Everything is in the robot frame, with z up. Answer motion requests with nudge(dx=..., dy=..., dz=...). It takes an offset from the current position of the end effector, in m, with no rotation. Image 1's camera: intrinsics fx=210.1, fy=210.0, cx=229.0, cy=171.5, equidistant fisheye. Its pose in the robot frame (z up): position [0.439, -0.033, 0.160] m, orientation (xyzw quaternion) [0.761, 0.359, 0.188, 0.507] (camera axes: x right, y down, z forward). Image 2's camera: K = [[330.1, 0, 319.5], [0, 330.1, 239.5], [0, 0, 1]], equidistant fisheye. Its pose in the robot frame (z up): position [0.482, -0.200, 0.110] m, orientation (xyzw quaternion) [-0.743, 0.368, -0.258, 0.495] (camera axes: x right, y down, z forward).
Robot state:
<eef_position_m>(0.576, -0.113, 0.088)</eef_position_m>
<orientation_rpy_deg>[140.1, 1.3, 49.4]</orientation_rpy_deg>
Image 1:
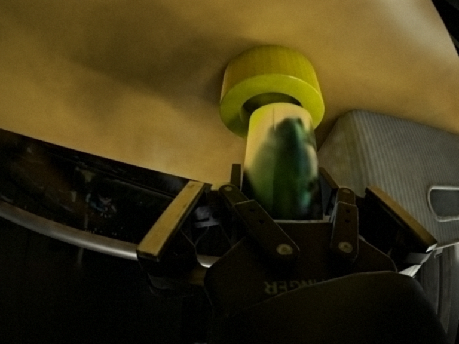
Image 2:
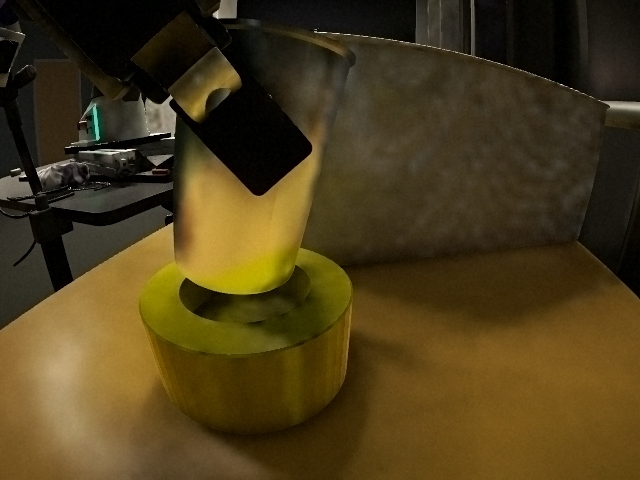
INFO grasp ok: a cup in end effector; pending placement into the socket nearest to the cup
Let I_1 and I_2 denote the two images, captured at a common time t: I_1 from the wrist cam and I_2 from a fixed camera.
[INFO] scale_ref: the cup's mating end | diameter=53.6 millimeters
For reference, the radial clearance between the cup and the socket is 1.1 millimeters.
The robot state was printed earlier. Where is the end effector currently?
(0.576, -0.113, 0.088)
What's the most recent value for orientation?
[140.1, 1.3, 49.4]
